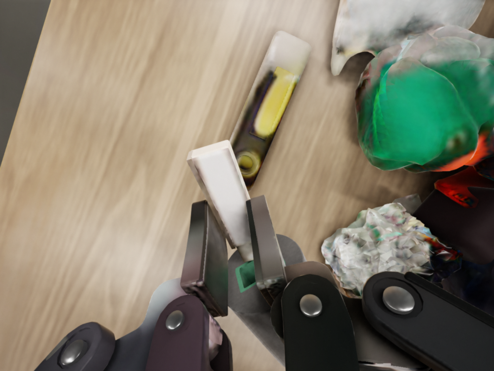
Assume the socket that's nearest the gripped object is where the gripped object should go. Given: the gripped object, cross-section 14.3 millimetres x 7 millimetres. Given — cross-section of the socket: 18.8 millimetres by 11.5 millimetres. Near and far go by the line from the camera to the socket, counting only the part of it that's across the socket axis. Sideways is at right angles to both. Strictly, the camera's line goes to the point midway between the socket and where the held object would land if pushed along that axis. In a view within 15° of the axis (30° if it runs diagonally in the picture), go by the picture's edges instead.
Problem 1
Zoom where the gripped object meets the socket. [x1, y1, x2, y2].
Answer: [130, 150, 310, 330]
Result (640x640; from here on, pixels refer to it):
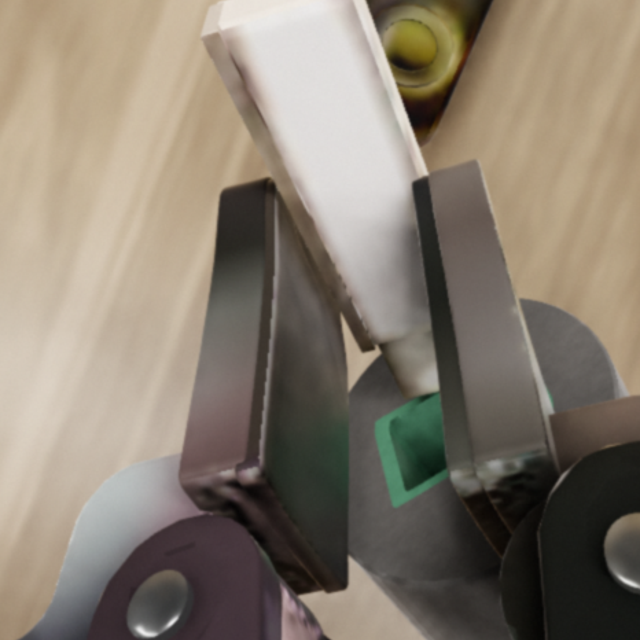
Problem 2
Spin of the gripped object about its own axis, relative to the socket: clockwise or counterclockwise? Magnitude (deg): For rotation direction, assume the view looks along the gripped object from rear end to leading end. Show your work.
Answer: Across its leading end, its midline runs from (403, 386) to (485, 366)
Matched to the socket, that would run from (404, 394) to (483, 359)
So it's rolled about 12° clockwise
Answer: 12° clockwise
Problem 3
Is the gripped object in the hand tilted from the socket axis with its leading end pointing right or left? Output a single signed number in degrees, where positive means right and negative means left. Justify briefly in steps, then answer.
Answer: Leading end at (444, 376)
50 mm back along its center line: (311, 67)
If it were straight, that would be at (241, 73)
The difference has a component of 58.6 px right
At about 10.02 px/mm, that's 58.6 / 10.02 = 5.8 mm
Its rear end leans asin(5.8 / 50) = 7° that way, so its leading end points left
Answer: -7
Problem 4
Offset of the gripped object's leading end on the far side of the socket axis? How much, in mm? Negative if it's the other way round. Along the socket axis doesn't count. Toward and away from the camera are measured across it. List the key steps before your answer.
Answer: Leading end at (444, 376), socket at (460, 418)
Gap along the axis ≈ 1.2 mm
Pushed straight in, it lands at (448, 382)
Its miss has a component of 36.8 px away from the camera
Scale that way ≈ 5.7 px/mm
Offset = 36.8 / 5.7 = 6.5 mm
Answer: 6.5
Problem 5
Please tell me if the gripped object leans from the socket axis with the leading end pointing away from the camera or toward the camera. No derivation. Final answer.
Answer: away
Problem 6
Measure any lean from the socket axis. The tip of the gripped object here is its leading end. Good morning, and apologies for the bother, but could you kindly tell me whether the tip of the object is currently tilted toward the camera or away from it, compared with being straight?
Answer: Away
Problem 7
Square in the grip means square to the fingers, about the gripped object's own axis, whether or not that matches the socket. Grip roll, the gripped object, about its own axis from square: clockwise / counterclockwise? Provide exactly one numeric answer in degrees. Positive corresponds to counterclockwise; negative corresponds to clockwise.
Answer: 0
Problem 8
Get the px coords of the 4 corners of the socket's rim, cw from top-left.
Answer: (386, 422), (510, 352), (542, 414), (405, 492)
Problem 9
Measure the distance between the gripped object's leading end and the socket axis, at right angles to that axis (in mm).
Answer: 6.6
